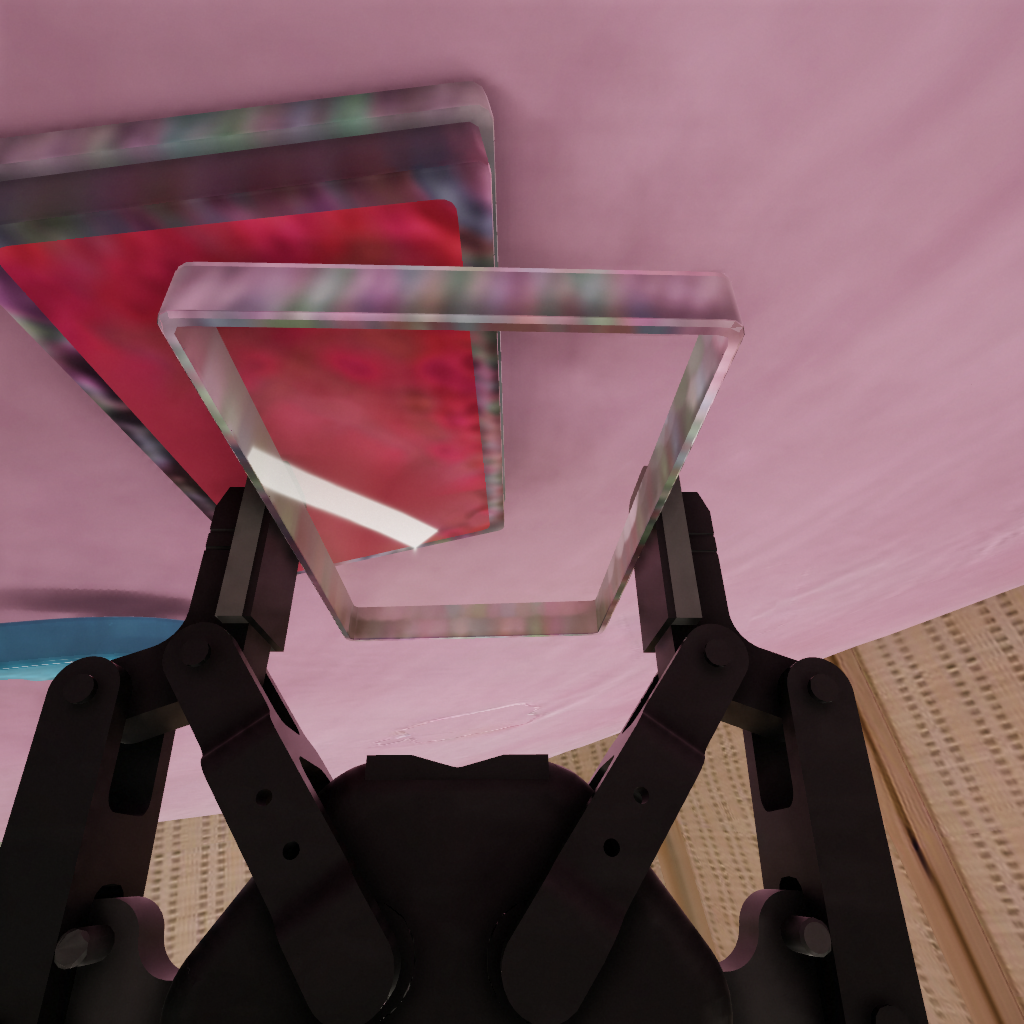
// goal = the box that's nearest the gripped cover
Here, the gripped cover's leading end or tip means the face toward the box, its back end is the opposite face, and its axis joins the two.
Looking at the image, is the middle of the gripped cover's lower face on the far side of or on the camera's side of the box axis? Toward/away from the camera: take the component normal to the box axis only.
Far side
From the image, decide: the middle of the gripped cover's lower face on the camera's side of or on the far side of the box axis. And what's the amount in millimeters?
7.0 mm to the far side
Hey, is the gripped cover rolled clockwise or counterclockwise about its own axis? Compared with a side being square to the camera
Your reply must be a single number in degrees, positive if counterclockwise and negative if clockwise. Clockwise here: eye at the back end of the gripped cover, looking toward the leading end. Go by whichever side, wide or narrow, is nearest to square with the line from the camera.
3
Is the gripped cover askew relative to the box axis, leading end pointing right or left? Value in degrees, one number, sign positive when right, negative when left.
11
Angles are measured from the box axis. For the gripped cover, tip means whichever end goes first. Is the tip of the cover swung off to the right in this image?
Yes.
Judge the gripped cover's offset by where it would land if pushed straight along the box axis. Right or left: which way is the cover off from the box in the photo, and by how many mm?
Right, 27.7 mm
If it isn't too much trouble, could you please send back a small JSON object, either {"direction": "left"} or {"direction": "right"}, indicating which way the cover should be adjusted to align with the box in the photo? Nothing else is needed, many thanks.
{"direction": "left"}
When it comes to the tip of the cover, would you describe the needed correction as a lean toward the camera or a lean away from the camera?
Toward
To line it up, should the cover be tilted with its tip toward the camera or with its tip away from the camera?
Tilt it 2° with its tip toward the camera.
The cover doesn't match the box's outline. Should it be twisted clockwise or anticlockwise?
anticlockwise
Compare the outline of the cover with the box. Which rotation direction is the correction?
Counterclockwise
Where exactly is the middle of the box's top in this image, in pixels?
(337, 447)
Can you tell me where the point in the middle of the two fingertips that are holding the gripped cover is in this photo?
(468, 471)
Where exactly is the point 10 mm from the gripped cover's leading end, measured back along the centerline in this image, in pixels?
(469, 542)
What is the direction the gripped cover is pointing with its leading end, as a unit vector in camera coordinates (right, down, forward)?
[-0.01, -0.86, 0.51]
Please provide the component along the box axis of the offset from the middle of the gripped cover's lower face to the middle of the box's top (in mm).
14.7
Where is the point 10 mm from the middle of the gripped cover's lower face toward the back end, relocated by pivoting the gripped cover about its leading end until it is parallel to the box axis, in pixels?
(477, 542)
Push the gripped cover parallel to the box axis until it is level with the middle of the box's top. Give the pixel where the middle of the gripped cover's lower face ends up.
(460, 451)
